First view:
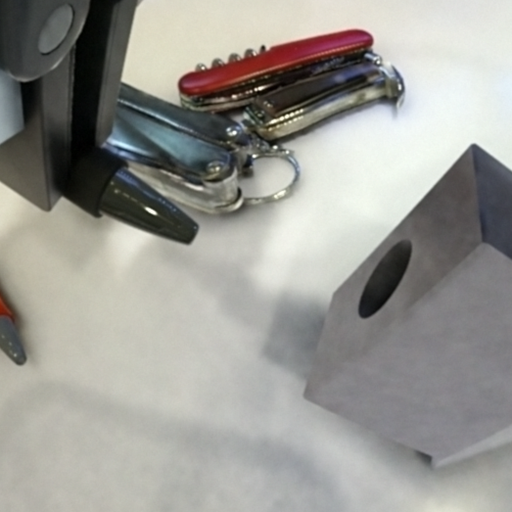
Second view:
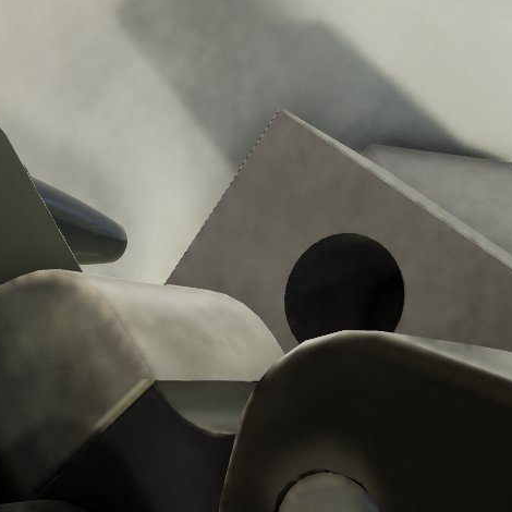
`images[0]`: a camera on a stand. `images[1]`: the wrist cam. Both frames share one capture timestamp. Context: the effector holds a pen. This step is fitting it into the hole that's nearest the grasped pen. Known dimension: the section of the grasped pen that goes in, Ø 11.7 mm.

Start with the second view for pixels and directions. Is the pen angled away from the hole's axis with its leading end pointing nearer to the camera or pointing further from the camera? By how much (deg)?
nearer, 4°
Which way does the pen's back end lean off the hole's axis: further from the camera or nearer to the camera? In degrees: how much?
further, 4°
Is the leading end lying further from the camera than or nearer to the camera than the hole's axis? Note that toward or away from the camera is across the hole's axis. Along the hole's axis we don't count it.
further
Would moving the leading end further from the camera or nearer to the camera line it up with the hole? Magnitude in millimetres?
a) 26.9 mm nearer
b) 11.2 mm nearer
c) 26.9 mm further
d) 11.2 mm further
b
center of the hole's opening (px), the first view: (384, 278)
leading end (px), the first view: (195, 236)
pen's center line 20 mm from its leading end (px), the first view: (99, 182)
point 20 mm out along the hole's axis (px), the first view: (288, 219)
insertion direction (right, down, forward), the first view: [0.83, 0.54, 0.14]
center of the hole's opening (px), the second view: (342, 297)
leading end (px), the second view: (115, 243)
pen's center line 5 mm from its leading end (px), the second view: (82, 235)
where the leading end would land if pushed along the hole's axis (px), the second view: (264, 288)
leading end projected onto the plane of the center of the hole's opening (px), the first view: (349, 328)
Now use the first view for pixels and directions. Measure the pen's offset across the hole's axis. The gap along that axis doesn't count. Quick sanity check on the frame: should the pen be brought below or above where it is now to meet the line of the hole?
Above
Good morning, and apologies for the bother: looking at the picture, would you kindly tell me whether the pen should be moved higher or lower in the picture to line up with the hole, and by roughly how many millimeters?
Higher, by 11.0 mm
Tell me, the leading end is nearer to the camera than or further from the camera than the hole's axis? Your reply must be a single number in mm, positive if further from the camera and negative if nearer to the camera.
2.6
